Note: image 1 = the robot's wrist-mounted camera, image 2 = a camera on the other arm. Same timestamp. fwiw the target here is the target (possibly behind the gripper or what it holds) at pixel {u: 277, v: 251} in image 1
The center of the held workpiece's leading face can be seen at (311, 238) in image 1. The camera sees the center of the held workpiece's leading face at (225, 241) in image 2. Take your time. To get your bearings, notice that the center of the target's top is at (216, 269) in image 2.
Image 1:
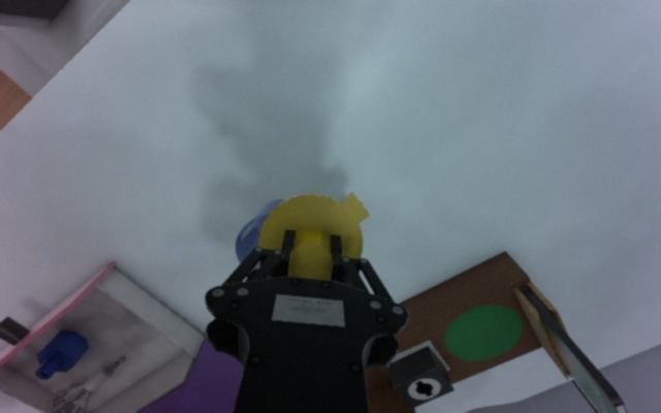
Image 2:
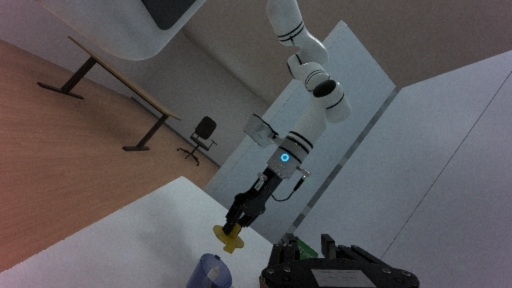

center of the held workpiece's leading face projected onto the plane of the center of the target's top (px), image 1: (312, 219)
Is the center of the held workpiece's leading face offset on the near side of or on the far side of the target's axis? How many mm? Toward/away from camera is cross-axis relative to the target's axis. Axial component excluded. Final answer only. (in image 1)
near side, 33.5 mm
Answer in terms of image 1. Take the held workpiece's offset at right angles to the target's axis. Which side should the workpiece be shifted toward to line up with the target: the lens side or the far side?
the far side
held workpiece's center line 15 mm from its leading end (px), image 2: (229, 233)
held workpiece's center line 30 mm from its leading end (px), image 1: (310, 256)
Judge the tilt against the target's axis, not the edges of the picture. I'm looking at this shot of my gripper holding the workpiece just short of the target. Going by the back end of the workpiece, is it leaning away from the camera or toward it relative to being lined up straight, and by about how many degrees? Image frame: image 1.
Toward the camera, 10°
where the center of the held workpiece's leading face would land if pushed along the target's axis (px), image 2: (216, 253)
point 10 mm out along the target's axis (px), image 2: (220, 264)
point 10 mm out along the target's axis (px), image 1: (275, 258)
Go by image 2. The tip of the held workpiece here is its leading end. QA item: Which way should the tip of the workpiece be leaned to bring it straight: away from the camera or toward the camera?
The tip should be leaned 4° away from the camera.
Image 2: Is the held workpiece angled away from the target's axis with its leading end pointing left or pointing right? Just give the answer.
right
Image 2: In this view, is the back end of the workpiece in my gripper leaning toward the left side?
Yes
